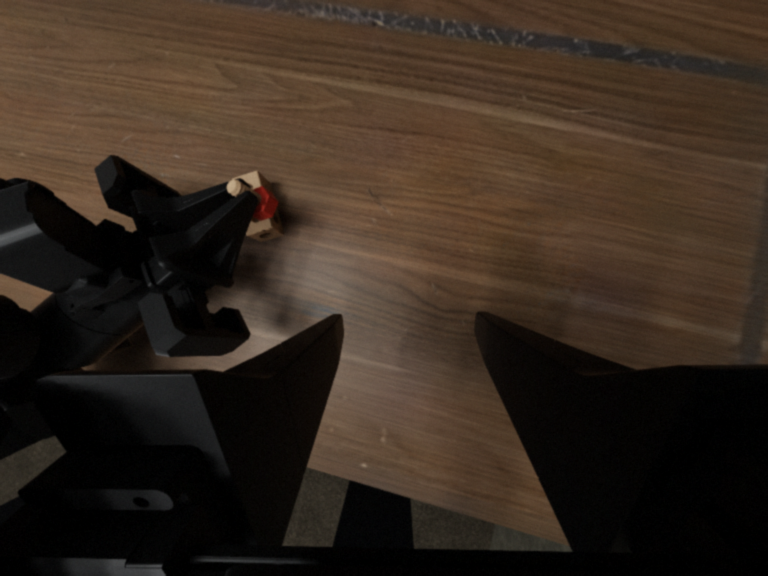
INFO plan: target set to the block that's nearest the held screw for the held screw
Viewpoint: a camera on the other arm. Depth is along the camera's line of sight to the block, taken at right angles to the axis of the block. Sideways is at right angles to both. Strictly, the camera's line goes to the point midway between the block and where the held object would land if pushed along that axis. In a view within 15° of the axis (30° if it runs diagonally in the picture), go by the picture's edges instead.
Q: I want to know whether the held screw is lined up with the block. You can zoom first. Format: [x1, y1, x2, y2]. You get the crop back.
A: [190, 130, 350, 290]
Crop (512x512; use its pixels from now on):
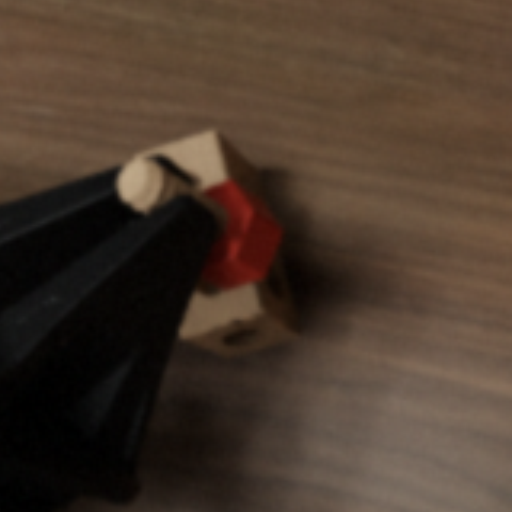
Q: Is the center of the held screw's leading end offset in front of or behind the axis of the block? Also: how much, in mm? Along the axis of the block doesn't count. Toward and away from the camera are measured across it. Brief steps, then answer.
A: Leading end at (245, 246), block at (197, 232)
Gap along the axis ≈ 15.3 mm
Pushed straight on, it lands at (271, 265)
Its miss has a component of 79.1 px toward the viewer
Scale that way ≈ 3.2 px/mm
Offset = 79.1 / 3.2 = 24.7 mm
Final answer: 24.7 mm in front
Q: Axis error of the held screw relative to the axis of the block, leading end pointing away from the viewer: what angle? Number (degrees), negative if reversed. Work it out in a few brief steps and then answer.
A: If it were straight, the held screw would be seen about 33° from end-on
It's seen about 51° from end-on
Its rear end leans 51 - 33 = 18° away from the viewer, so its leading end points toward the viewer
Final answer: -18
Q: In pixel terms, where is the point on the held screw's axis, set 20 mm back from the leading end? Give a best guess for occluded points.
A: (186, 210)
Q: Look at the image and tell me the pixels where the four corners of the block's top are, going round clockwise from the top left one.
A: (132, 153), (214, 127), (264, 313), (180, 339)
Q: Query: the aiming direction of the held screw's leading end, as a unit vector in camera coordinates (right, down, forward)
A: [0.33, 0.16, 0.93]
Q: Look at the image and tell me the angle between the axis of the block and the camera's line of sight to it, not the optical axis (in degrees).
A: 36
